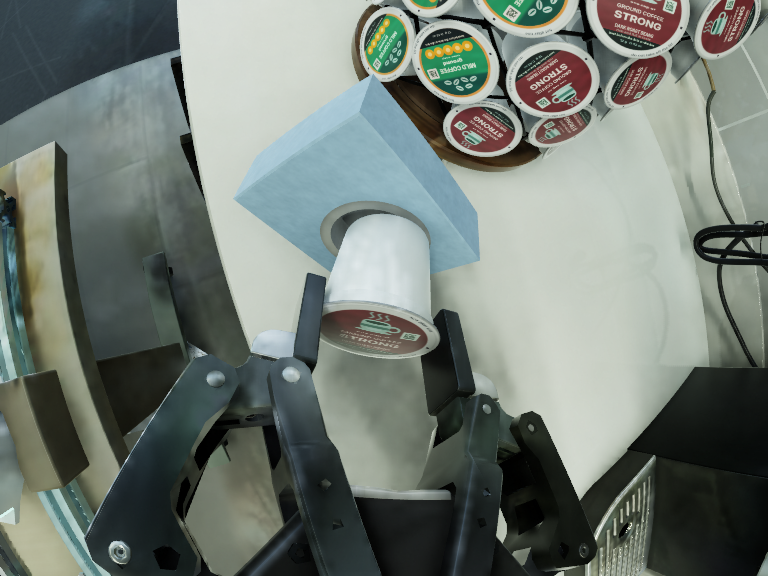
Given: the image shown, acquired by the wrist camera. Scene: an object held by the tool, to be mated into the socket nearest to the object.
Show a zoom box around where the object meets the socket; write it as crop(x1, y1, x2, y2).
crop(290, 160, 500, 370)
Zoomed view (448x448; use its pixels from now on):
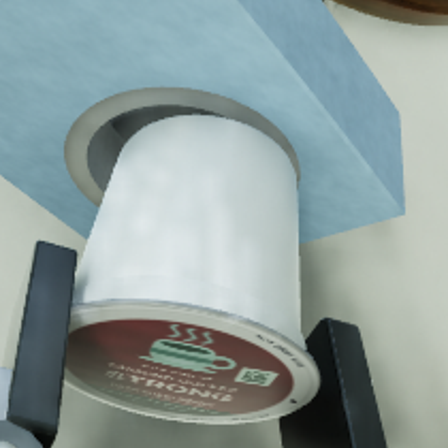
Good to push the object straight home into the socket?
No. Move the object 6 mm left and 3 mm away from the camera. Then guide it straight in.
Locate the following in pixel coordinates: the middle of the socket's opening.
(180, 171)
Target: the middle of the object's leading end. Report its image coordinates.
(207, 171)
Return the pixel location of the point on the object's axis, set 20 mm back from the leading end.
(193, 254)
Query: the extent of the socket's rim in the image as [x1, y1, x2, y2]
[86, 105, 276, 226]
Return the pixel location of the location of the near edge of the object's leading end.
(218, 112)
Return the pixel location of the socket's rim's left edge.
(85, 156)
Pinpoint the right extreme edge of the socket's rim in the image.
(275, 186)
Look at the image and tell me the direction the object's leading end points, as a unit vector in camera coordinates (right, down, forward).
[0.14, -0.85, 0.50]
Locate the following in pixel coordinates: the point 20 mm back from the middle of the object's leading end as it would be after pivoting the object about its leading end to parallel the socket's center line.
(195, 254)
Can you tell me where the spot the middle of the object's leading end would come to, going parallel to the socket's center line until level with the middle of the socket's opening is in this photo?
(208, 167)
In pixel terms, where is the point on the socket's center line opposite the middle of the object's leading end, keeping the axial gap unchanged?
(179, 176)
